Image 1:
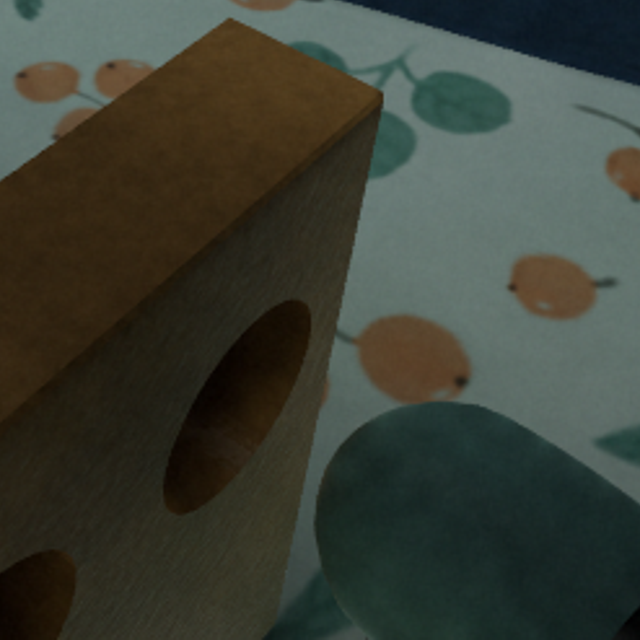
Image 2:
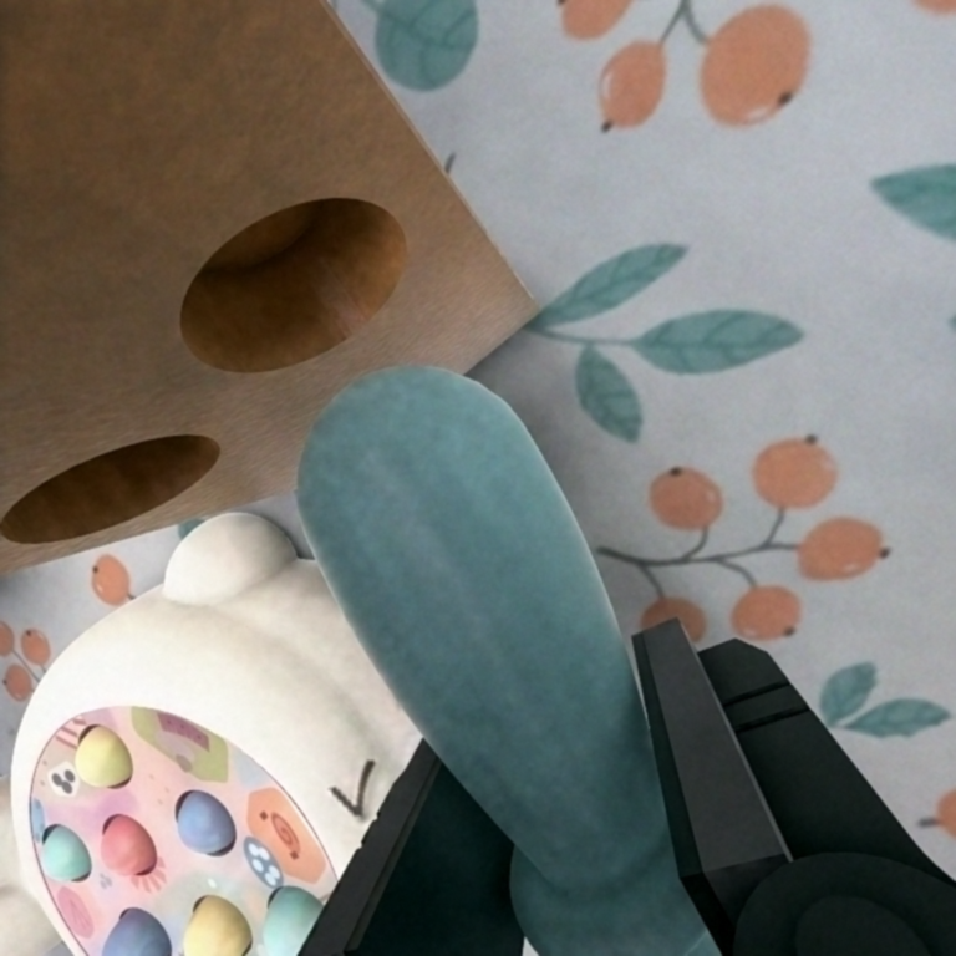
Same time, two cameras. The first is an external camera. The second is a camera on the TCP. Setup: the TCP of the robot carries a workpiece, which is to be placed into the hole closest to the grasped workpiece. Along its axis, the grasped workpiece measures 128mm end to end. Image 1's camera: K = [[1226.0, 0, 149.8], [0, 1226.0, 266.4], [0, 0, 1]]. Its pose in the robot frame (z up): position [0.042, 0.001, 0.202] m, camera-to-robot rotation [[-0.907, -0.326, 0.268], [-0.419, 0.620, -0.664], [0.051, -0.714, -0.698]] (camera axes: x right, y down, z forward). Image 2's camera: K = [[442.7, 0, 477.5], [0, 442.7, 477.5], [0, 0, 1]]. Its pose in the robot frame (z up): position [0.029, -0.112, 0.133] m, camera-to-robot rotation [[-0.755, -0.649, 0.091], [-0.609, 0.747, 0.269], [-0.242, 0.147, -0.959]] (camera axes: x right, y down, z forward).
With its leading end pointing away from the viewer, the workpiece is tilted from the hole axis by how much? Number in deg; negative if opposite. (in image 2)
1

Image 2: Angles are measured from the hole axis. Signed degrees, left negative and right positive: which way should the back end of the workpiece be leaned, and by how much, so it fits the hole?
+7°

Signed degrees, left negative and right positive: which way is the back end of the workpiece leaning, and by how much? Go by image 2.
-7°
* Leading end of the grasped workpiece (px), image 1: (340, 456)
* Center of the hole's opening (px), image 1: (240, 408)
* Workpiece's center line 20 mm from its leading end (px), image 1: (473, 552)
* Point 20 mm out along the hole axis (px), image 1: (369, 492)
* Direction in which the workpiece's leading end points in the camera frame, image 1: [-0.70, -0.49, 0.53]
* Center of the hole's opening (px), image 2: (308, 299)
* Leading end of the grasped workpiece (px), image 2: (367, 381)
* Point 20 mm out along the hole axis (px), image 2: (390, 418)
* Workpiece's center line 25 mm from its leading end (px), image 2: (456, 549)
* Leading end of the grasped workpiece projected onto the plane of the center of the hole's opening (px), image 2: (304, 291)
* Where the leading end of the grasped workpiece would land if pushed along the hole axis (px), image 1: (246, 395)

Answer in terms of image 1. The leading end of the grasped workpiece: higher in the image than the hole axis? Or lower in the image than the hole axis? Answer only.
Higher

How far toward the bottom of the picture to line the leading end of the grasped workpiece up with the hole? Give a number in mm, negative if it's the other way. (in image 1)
1.9
